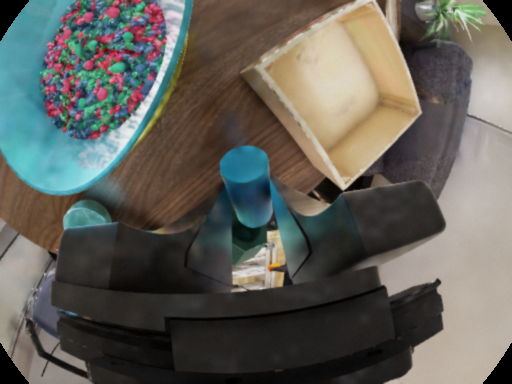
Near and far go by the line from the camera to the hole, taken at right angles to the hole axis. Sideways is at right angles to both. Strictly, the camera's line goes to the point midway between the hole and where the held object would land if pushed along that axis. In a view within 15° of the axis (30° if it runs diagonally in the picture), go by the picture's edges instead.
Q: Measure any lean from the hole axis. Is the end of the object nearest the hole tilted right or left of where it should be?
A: right

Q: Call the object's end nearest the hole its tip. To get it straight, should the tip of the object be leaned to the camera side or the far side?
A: Lean it 14.3° to the camera side.
